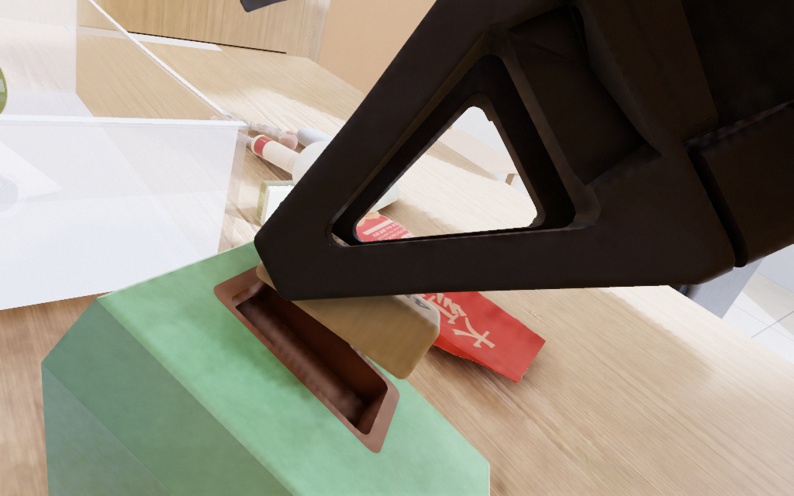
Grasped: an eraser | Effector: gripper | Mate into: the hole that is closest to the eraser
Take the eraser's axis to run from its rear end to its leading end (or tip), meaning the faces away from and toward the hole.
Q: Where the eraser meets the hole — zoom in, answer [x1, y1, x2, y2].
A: [170, 136, 530, 496]
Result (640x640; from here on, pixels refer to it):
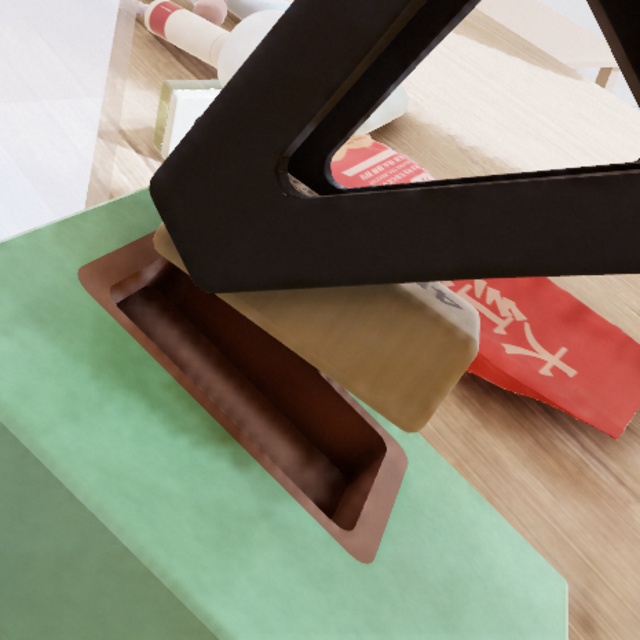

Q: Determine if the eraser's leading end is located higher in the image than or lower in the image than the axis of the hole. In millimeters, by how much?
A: 1.3 mm higher

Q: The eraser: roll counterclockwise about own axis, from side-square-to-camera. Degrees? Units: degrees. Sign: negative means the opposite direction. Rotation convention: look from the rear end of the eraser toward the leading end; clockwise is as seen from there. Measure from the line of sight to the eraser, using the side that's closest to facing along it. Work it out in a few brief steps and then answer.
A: Across its leading end, its midline runs from [176, 236] to [421, 415]
Square to the camera, that would run from [173, 237] to [421, 412]
So it's rolled about 3° clockwise
=> -3

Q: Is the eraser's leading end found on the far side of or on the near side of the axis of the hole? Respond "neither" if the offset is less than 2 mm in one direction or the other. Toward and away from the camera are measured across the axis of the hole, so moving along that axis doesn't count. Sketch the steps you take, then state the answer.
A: Leading end at [297, 325], hole at [261, 375]
Gap along the axis ≈ 7.2 mm
Pushed straight in, it lands at [261, 361]
Its miss has a component of 9.6 px to the far side
Scale that way ≈ 3.57 px/mm
Offset = 9.6 / 3.57 = 2.7 mm
=> Far side

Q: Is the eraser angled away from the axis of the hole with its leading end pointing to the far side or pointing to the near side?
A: Near side

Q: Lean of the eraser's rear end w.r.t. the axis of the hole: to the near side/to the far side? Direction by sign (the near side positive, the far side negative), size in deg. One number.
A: -8

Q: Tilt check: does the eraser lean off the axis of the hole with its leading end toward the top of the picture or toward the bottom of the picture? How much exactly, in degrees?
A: 10 deg down

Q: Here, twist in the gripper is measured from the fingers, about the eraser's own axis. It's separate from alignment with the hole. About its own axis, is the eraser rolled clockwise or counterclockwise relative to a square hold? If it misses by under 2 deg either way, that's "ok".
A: ok
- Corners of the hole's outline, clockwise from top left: [102, 291], [188, 242], [389, 444], [350, 538]
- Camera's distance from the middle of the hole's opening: 12.4 cm
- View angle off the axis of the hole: 63 deg
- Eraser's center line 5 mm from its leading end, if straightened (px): [324, 299]
